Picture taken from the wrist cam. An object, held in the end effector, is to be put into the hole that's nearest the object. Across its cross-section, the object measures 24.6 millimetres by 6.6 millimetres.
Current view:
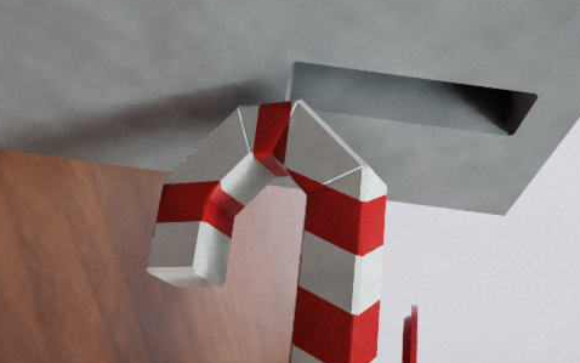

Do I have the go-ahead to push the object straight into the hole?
Not yet. Swing the object's rear end 6° nearer to the camera, pivoting on its leading end. Roll it 29° clockwise, as seen from its rear end. Shift the object 14.3 mm to the right. Then guide it straight in.
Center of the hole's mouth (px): [407, 100]
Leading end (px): [280, 113]
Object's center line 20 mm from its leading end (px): [258, 288]
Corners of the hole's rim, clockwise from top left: [291, 60], [540, 94], [512, 136], [284, 106]
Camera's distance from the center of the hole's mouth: 9.6 cm
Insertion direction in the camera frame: [0.10, -0.83, 0.55]
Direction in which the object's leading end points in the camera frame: [0.11, -0.88, 0.46]
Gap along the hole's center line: 3.1 mm
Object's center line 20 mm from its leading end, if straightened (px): [258, 282]
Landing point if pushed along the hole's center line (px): [283, 90]
